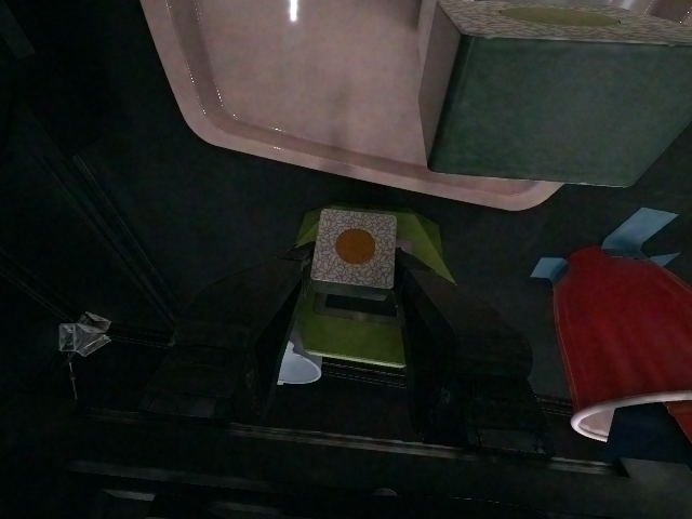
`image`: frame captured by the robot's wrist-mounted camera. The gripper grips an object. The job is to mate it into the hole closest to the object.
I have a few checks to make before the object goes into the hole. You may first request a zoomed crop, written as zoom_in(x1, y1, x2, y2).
zoom_in(250, 170, 430, 350)
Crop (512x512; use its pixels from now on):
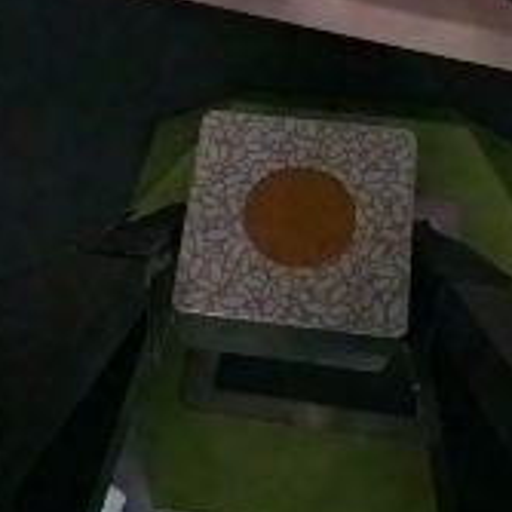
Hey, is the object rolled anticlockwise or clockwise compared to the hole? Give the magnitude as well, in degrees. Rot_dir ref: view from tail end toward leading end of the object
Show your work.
Across its leading end, its midline runs from [195, 252] to [390, 274]
Matched to the hole, that would run from [195, 249] to [390, 277]
So it's rolled about 2° anticlockwise
Final answer: anticlockwise, 2°
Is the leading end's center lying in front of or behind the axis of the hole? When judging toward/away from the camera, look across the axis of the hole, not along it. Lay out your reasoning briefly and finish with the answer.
Leading end at [292, 263], hole at [325, 298]
Gap along the axis ≈ 8.4 mm
Pushed straight in, it lands at [293, 280]
Its miss has a component of 17.7 px away from the viewer
Scale that way ≈ 4.78 px/mm
Offset = 17.7 / 4.78 = 3.7 mm
Final answer: behind
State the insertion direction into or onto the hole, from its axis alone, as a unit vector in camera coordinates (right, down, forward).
[0.03, 0.40, 0.92]
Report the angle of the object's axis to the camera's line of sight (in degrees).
22°
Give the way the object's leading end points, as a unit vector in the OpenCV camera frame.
[-0.03, 0.38, 0.92]
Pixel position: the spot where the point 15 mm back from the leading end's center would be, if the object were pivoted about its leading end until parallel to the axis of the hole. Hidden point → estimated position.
[291, 229]
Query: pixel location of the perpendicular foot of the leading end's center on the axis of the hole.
[327, 282]
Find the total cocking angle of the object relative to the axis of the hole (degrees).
4°
